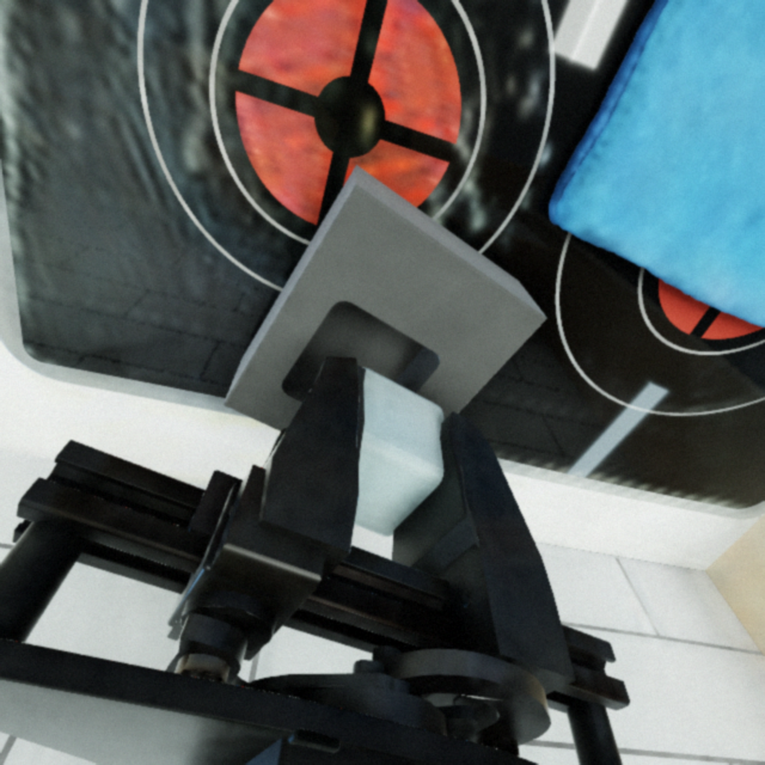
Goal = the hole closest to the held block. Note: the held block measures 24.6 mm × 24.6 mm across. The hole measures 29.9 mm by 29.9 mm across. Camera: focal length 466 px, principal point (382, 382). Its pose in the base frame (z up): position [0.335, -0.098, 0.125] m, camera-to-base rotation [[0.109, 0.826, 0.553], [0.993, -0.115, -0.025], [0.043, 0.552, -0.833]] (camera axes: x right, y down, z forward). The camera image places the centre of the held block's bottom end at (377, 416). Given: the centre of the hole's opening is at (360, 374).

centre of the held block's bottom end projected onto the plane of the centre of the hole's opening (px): (377, 405)
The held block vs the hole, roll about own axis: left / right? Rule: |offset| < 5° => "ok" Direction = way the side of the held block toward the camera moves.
ok
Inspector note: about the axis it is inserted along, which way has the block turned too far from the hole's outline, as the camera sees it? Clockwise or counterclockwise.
counterclockwise
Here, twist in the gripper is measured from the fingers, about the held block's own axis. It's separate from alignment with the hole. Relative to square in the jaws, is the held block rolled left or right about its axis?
right
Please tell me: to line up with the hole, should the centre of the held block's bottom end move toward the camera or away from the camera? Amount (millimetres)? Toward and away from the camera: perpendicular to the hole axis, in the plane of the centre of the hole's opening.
toward, 10 mm
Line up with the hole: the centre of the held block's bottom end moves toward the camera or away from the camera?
toward
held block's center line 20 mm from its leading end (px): (373, 477)
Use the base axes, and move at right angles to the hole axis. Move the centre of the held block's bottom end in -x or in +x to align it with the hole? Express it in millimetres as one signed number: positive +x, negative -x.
-10
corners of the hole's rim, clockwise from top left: (339, 295), (445, 358), (376, 439), (276, 390)
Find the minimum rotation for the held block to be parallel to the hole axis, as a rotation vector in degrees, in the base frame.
[-5, -2, 0]
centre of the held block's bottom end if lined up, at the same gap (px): (360, 384)
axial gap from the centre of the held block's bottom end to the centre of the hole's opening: 4 mm
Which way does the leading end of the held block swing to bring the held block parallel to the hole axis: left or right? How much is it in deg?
left, 4.7°
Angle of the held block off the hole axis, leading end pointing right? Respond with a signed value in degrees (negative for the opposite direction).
+4.7
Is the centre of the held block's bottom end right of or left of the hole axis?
right
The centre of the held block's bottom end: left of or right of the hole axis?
right
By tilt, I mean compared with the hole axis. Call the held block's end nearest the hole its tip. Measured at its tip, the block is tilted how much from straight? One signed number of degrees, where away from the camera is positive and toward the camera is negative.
-2.9°
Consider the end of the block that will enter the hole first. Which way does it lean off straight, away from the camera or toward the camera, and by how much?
Toward the camera, 2.9°
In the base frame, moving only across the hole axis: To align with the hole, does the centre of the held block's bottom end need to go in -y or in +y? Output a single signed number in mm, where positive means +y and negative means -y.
-3
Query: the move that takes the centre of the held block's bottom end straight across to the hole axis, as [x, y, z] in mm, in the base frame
[-10.0, -3.0, 0.0]
